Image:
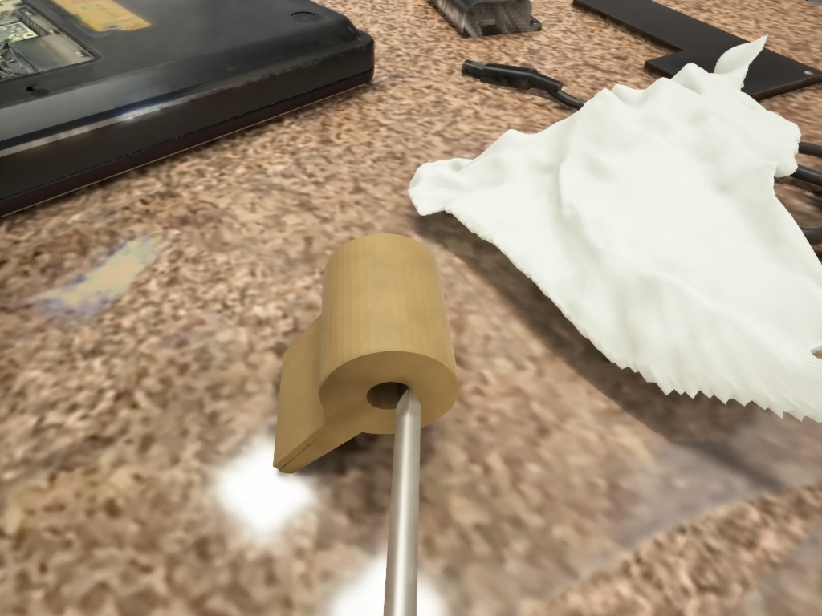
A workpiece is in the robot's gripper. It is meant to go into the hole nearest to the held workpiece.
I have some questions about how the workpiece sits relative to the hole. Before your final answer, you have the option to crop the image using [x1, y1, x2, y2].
[300, 370, 530, 600]
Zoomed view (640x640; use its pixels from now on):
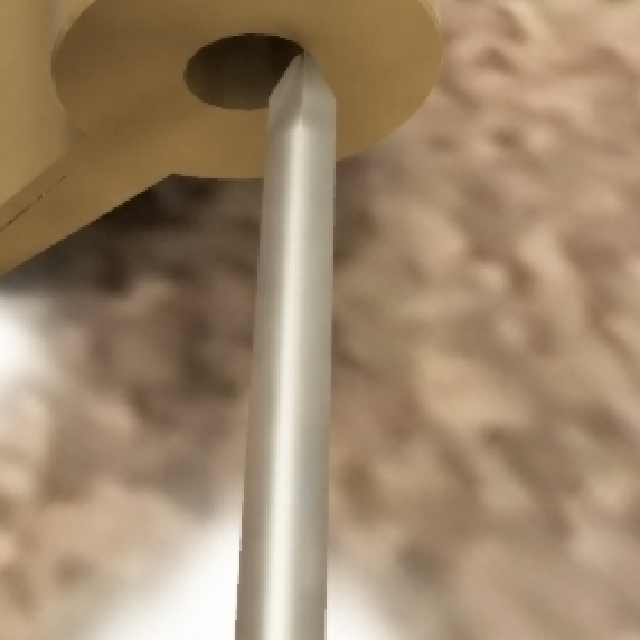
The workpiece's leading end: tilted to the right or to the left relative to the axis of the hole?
Right
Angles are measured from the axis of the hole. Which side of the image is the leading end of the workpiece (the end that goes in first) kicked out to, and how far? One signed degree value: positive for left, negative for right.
-6°
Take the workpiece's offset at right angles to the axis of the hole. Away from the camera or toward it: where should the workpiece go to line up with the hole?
Away from it
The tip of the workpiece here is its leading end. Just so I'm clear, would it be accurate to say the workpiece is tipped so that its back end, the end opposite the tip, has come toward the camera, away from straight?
Yes
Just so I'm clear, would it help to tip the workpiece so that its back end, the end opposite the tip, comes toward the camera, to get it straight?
No
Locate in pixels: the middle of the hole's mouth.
[249, 73]
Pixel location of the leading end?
[304, 56]
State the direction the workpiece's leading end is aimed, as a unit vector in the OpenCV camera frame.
[0.02, -0.60, 0.80]
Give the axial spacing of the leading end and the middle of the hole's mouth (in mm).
1 mm
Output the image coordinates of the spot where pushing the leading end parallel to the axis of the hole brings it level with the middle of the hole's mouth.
[302, 41]
